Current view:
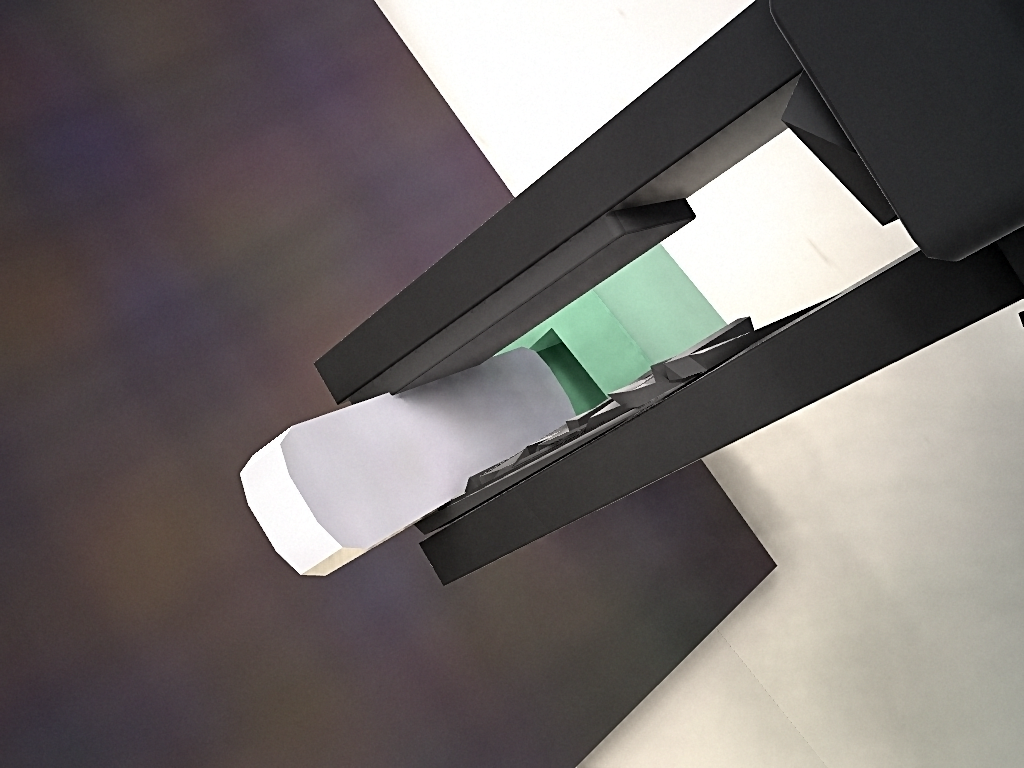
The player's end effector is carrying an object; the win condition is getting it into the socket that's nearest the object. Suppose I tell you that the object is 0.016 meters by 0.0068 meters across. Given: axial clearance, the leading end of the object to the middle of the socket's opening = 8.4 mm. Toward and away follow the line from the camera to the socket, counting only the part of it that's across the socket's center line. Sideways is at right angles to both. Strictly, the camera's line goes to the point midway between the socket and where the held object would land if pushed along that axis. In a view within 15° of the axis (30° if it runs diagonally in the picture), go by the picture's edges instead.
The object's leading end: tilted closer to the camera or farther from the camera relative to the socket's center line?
farther
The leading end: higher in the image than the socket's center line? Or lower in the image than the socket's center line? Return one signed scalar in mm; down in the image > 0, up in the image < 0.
-0.4
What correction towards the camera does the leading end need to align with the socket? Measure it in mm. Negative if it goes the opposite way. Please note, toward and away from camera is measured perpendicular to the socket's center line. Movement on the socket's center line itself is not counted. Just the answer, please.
0.4
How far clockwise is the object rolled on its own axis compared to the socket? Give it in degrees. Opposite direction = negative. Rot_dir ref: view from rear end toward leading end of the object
7
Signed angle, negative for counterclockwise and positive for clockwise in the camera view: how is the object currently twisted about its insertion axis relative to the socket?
7°
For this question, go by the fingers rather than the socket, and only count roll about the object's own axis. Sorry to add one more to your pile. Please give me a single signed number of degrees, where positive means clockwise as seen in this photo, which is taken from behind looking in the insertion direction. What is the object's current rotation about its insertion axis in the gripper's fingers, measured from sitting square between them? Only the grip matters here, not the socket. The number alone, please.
-2
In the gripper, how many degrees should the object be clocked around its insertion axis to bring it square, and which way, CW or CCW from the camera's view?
2° CW
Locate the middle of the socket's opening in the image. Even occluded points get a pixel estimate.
[566, 384]
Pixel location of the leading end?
[543, 392]
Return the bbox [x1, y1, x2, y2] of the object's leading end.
[508, 349, 579, 434]
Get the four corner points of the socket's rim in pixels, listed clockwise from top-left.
[516, 359], [551, 327], [617, 409], [580, 440]
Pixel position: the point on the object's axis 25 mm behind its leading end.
[480, 421]
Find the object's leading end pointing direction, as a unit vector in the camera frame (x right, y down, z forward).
[0.40, -0.17, 0.90]
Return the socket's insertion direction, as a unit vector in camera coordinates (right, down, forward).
[0.44, -0.19, 0.88]
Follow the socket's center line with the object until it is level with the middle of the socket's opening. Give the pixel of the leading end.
[563, 383]
